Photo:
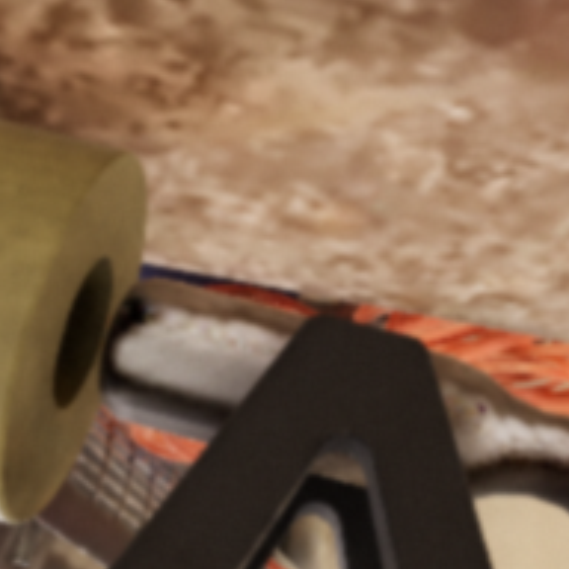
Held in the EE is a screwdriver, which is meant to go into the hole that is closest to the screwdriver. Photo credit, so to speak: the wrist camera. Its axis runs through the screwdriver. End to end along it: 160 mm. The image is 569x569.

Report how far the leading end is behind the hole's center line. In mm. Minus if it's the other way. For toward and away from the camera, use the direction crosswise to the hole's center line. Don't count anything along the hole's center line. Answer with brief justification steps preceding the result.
Leading end at (109, 338), hole at (85, 331)
Gap along the axis ≈ 3.6 mm
Pushed straight in, it lands at (81, 331)
Its miss has a component of 3.2 px toward the viewer
Scale that way ≈ 2.0 px/mm
Offset = 3.2 / 2.0 = 1.6 mm
Answer: -1.6
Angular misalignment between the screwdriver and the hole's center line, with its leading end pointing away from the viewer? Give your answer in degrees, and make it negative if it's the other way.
-1
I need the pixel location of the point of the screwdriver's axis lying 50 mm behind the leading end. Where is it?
(503, 441)
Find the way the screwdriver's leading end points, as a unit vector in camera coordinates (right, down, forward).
[-0.97, -0.23, 0.08]
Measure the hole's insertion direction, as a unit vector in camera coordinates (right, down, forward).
[-0.97, -0.22, 0.10]
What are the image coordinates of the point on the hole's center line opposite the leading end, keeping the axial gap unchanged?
(112, 338)
